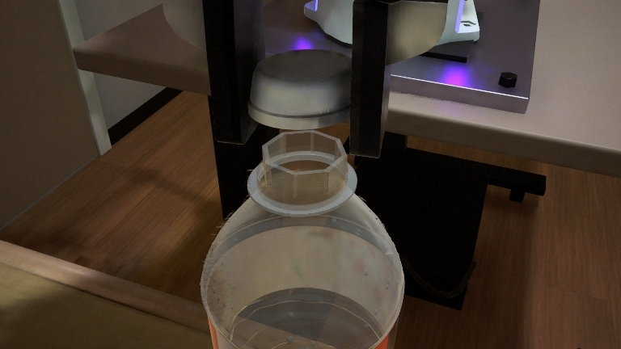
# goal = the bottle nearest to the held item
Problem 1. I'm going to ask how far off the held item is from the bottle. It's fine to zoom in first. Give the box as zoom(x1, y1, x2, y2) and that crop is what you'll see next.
zoom(160, 0, 350, 190)
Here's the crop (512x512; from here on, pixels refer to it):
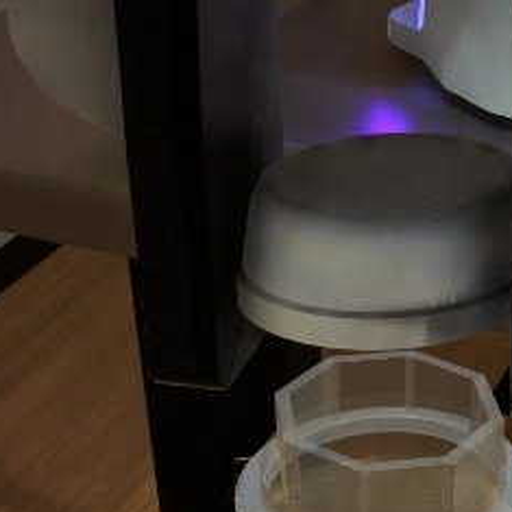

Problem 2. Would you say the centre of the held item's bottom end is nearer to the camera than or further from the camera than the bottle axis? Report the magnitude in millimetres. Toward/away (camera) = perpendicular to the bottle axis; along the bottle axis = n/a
0.6 mm nearer

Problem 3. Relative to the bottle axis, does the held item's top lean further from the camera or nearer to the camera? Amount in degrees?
4° further

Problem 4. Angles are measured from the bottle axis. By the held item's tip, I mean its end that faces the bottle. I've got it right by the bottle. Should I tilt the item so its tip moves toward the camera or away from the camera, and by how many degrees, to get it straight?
Tip away from the camera, 4°
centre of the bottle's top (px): (388, 405)
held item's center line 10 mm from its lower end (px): (388, 191)
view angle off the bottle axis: 57°
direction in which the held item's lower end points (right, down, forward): [0.00, 0.86, 0.52]
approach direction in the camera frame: [-0.01, 0.81, 0.58]
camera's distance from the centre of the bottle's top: 14.4 cm
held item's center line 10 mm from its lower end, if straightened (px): (389, 194)
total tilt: 4°
